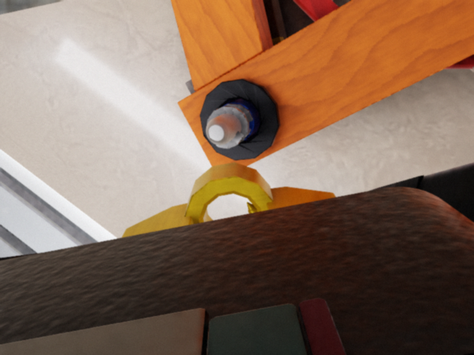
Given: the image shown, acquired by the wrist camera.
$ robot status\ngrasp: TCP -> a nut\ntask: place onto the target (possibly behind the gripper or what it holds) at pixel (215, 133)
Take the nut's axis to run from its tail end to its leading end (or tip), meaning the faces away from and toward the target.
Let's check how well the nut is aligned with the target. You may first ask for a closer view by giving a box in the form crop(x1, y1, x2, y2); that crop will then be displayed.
crop(120, 90, 340, 310)
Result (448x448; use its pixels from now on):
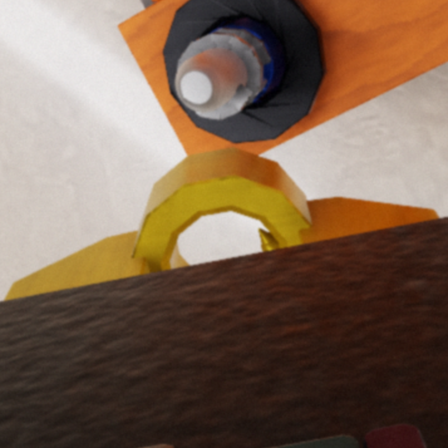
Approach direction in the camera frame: [0.26, -0.25, 0.93]
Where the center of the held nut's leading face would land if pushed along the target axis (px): (243, 211)
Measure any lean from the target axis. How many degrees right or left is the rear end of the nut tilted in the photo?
16.0° right.
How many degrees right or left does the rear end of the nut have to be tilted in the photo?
16.0° left.
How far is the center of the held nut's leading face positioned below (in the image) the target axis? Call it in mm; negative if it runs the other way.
17.1
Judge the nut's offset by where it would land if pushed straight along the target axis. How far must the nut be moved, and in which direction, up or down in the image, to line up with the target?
17.1 mm up
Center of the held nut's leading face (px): (226, 230)
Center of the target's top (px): (195, 87)
